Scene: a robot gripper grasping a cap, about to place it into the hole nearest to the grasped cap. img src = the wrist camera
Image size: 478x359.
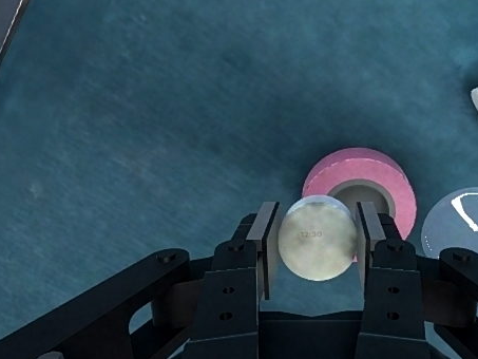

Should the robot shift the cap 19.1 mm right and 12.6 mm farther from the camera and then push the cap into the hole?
No. Swing the cap's tail end 16° farther from the camera, pivoting on its leading end. Then make that move, and guide it straight in.
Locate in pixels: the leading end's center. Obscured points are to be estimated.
(318, 230)
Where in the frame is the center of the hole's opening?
(358, 213)
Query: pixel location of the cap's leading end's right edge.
(355, 228)
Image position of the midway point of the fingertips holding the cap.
(318, 230)
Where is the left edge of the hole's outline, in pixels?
(326, 215)
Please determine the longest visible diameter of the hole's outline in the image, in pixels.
63 px
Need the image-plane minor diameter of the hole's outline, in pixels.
55 px
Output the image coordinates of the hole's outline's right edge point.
(389, 211)
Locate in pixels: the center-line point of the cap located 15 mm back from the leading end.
(317, 240)
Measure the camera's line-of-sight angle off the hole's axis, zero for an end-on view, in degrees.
28°
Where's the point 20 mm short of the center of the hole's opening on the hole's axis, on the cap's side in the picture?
(361, 232)
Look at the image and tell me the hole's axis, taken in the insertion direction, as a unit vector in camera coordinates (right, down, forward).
[-0.01, -0.36, 0.93]
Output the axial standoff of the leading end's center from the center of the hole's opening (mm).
37.5 mm
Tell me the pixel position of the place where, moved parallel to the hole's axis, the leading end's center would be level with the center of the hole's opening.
(320, 193)
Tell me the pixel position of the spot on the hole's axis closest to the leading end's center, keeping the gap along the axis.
(364, 253)
